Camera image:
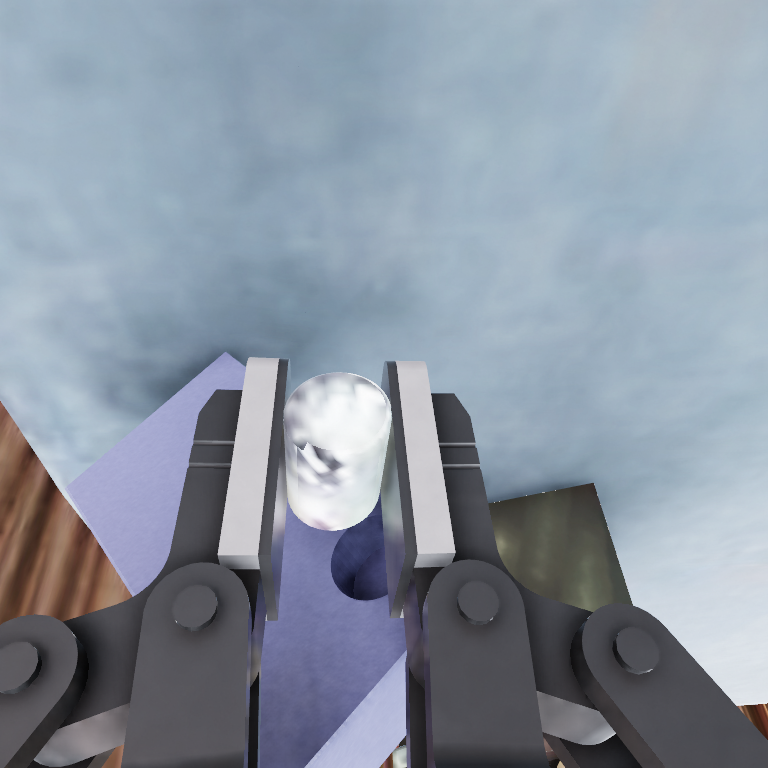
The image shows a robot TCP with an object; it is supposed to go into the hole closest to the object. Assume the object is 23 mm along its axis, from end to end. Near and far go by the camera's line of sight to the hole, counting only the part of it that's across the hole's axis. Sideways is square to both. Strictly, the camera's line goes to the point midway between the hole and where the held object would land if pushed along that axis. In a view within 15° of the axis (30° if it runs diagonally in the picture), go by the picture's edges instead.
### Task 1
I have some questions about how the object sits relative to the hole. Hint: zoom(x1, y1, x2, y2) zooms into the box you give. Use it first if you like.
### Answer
zoom(210, 380, 500, 670)
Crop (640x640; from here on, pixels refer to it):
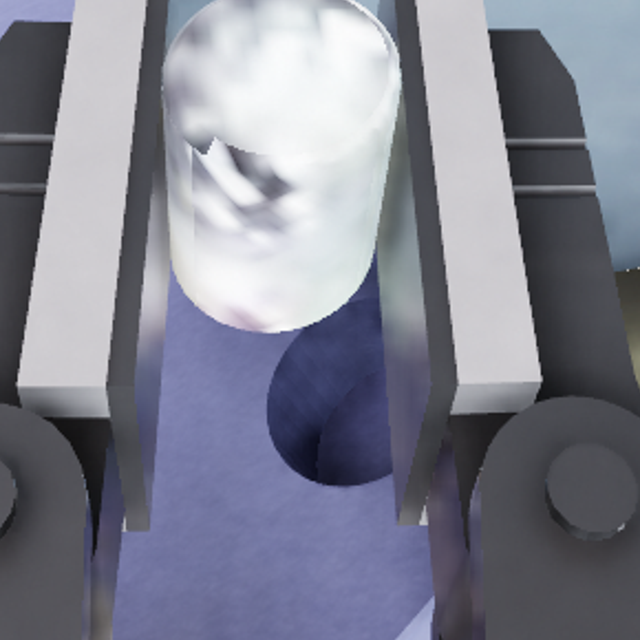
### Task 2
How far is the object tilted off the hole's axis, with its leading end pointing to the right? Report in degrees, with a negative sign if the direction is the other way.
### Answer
-19.0
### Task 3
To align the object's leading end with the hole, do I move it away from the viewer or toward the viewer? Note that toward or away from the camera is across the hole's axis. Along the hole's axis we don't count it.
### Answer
toward
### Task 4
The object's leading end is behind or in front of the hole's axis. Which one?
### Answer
behind
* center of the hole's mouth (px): (359, 387)
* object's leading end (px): (273, 241)
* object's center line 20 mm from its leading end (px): (283, 94)
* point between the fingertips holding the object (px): (278, 97)
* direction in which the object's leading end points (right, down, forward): [-0.10, 0.65, 0.75]
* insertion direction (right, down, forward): [0.30, 0.62, 0.72]
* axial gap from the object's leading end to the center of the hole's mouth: 22.1 mm
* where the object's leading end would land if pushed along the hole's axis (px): (358, 359)
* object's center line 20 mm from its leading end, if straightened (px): (173, 101)
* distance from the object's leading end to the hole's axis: 2.9 mm
